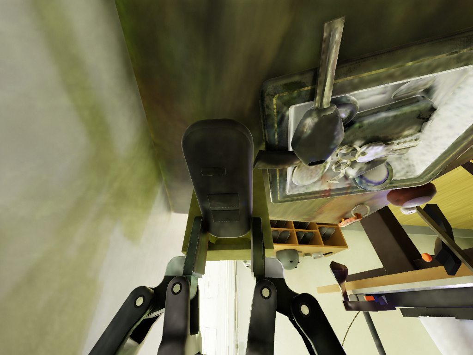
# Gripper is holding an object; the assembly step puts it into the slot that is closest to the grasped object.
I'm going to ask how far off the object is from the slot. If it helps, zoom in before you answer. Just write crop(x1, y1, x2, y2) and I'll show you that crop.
crop(150, 70, 340, 260)
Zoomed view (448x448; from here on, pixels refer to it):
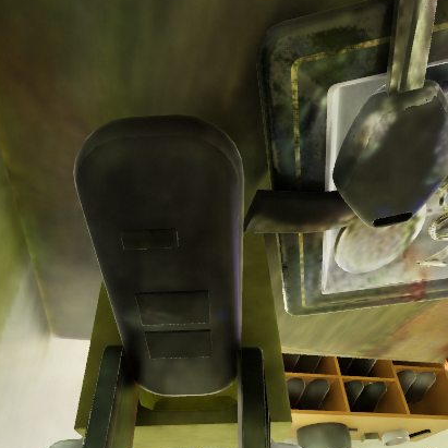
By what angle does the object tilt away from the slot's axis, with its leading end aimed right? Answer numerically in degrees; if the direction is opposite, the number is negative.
-3
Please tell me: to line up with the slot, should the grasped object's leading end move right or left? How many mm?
right, 0.3 mm
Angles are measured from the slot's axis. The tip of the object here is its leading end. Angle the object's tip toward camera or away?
away
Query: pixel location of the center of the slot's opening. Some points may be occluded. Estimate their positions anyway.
(190, 388)
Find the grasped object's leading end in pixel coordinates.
(188, 385)
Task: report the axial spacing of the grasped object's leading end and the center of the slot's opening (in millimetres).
3.5 mm
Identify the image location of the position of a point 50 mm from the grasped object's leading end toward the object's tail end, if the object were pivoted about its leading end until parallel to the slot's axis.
(172, 313)
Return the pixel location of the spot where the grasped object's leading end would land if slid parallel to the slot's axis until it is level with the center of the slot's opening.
(189, 388)
